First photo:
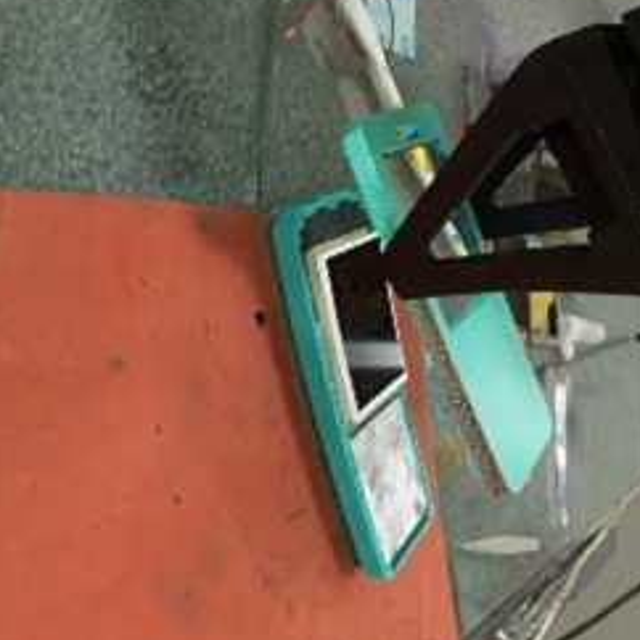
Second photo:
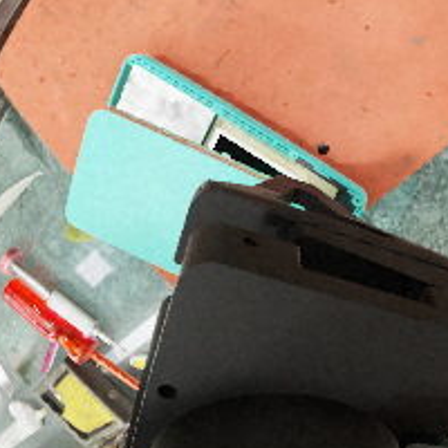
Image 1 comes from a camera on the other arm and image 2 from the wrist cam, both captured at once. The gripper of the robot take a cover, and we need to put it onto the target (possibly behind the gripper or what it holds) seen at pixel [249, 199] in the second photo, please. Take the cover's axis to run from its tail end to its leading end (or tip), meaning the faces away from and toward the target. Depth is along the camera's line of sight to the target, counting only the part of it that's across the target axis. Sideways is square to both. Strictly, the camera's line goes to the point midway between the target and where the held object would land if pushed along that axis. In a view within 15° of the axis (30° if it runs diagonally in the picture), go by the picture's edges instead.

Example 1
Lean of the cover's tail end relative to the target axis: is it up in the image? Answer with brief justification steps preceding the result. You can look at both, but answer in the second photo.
Leading end at [225, 220]
10 mm back along its center line: [219, 232]
If it were straight, that would be at [214, 230]
The difference has a component of 1.4 px down in the image
At about 2.55 px/mm, that's 1.4 / 2.55 = 0.5 mm
Its tail end leans asin(0.5 / 10) = 3° that way, so its leading end points up in the image
Answer: no
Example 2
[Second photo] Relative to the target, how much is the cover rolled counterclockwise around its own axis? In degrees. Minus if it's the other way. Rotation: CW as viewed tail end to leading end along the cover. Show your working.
Across its leading end, its midline runs from [88, 158] to [364, 283]
Matched to the target, that would run from [91, 149] to [358, 291]
So it's rolled about 4° counterclockwise
Answer: 4
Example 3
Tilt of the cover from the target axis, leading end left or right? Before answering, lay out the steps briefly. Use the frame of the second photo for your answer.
Leading end at [225, 220]
10 mm back along its center line: [219, 232]
If it were straight, that would be at [214, 230]
The difference has a component of 4.6 px right
At about 2.52 px/mm, that's 4.6 / 2.52 = 1.8 mm
Its tail end leans asin(1.8 / 10) = 10° that way, so its leading end points left
Answer: left
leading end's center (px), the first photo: [443, 307]
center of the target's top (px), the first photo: [368, 322]
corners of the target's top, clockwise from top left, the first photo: [320, 255], [380, 230], [408, 379], [359, 423]
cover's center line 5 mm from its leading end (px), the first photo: [457, 302]
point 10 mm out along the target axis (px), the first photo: [395, 316]
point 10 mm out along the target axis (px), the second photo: [240, 207]
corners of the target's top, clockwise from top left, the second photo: [216, 127], [326, 197], [280, 269], [180, 203]
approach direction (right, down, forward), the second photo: [0.28, -0.39, 0.88]
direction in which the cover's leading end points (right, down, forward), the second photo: [0.10, -0.46, 0.88]
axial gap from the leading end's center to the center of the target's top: 26.9 mm
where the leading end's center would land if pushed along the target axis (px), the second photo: [250, 198]
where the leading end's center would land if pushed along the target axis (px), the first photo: [366, 322]
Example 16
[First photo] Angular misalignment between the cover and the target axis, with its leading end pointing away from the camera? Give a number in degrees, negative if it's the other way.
4
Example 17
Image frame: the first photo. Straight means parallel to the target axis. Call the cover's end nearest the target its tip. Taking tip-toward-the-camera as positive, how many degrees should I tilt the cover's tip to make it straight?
4 degrees
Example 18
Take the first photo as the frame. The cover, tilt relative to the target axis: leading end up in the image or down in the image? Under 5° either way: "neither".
down
